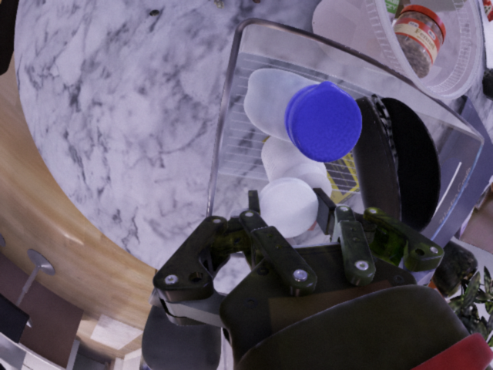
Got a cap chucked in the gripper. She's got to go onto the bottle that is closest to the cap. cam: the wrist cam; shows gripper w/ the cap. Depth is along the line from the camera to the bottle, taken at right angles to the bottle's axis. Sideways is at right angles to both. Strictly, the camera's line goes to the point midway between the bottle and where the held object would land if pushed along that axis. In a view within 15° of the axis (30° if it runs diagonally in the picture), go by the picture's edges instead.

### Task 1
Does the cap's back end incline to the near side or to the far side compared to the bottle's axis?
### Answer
Near side
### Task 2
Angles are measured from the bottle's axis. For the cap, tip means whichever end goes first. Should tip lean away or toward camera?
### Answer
toward
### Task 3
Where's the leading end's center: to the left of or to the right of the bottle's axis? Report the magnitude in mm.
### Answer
Left, 19.7 mm
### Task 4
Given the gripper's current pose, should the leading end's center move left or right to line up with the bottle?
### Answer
Right
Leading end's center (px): x=286, y=205
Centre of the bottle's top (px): x=308, y=195
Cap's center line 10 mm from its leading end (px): x=288, y=211
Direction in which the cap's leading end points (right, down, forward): [-0.02, -0.36, 0.93]
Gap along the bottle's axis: 5.1 mm
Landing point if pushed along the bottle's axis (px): x=284, y=201
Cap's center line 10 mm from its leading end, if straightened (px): x=289, y=213
